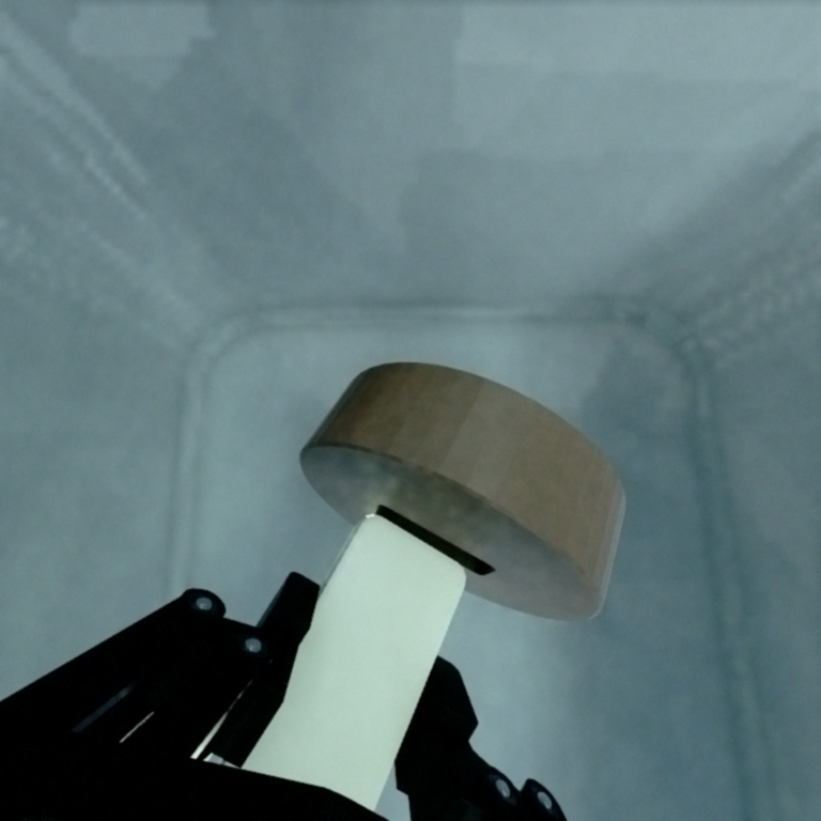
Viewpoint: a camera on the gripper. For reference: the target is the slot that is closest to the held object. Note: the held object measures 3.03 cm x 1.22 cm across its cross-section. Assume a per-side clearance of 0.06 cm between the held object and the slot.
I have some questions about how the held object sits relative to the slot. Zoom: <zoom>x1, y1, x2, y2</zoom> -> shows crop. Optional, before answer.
<zoom>140, 391, 570, 821</zoom>
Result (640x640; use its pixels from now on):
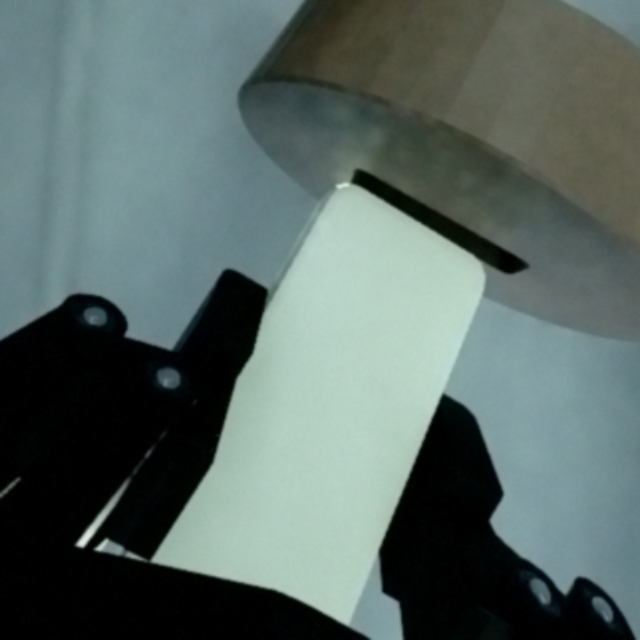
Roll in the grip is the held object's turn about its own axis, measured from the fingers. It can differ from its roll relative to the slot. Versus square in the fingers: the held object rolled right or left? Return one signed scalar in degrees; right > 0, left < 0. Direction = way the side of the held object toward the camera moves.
-3
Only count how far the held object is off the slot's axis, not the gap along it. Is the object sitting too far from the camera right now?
Yes
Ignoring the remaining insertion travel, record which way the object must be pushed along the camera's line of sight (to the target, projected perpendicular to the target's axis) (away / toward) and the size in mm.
Toward, 5 mm
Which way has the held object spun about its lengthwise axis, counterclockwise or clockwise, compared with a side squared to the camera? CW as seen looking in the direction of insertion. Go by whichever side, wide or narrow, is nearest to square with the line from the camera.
clockwise
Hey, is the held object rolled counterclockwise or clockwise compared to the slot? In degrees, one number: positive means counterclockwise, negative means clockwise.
-8
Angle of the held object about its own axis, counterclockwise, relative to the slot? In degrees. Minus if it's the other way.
-8
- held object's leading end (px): (409, 223)
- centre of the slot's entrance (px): (434, 223)
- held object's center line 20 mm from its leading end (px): (352, 338)
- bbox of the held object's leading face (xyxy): [333, 175, 492, 266]
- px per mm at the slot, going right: 6.1
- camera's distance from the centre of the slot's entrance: 10.5 cm
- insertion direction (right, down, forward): [0.45, -0.75, 0.48]
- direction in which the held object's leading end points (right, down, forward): [0.45, -0.76, 0.47]
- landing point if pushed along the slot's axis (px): (411, 218)
